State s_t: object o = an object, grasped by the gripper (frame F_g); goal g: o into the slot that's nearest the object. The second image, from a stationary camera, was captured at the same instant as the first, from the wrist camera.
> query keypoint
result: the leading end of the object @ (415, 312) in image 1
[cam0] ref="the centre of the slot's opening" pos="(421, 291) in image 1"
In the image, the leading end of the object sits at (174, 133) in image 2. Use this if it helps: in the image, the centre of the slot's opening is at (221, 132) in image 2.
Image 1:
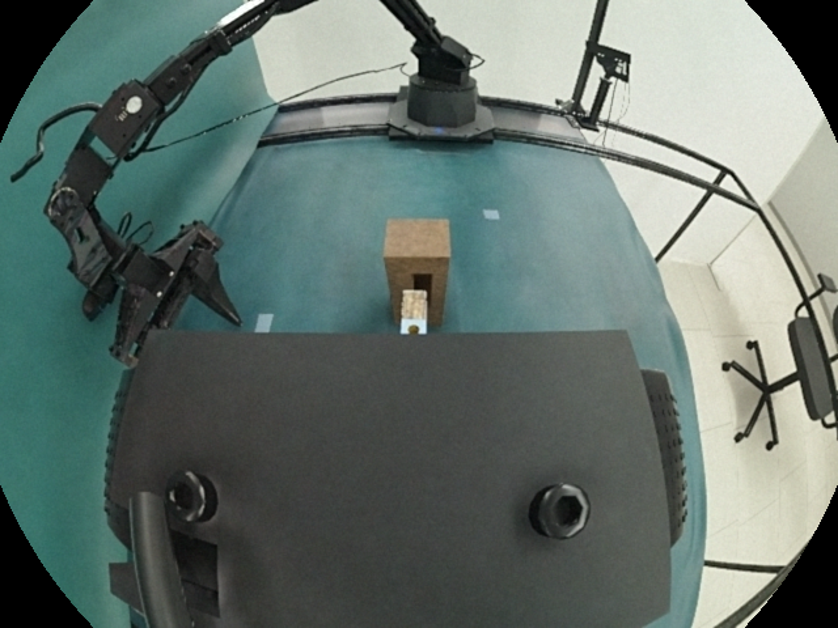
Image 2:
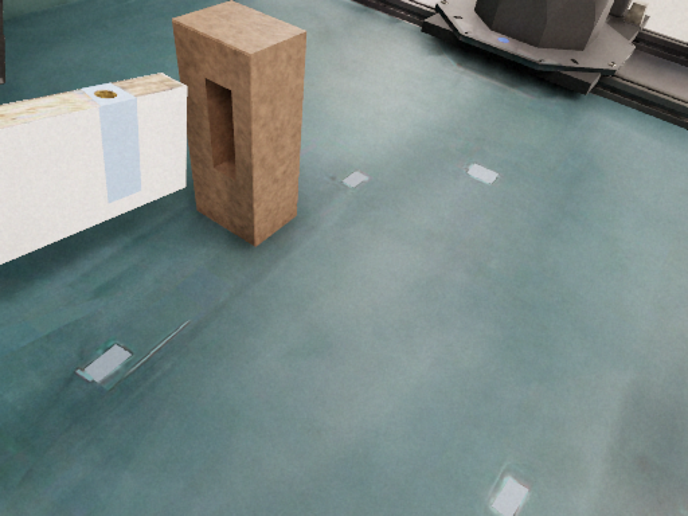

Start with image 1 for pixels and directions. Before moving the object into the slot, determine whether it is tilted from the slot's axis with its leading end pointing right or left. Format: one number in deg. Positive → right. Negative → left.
0
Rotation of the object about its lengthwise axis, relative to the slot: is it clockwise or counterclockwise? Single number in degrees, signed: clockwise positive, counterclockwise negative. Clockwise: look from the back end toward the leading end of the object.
+1
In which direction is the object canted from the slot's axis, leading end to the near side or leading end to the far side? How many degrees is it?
Far side, 9°
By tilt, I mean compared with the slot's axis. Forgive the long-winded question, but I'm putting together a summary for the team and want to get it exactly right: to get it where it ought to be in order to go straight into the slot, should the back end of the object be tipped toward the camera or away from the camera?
Away
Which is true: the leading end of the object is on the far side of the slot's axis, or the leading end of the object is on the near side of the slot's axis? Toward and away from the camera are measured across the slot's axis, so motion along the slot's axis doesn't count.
Near side
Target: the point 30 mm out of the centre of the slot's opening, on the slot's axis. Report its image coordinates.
(421, 322)
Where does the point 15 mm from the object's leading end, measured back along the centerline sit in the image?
(414, 327)
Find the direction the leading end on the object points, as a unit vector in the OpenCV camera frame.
[0.02, -0.80, 0.60]
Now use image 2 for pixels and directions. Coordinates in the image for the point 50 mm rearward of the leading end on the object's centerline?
(76, 163)
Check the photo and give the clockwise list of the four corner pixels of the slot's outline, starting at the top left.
(204, 77), (231, 90), (236, 181), (213, 168)
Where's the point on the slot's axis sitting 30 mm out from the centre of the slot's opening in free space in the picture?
(176, 156)
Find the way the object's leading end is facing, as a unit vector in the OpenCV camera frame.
[0.55, -0.43, 0.72]
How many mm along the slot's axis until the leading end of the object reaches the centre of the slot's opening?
25 mm
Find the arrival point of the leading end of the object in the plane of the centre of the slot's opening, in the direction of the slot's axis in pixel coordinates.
(213, 114)
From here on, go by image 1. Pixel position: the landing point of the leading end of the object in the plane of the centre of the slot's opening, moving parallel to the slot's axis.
(415, 286)
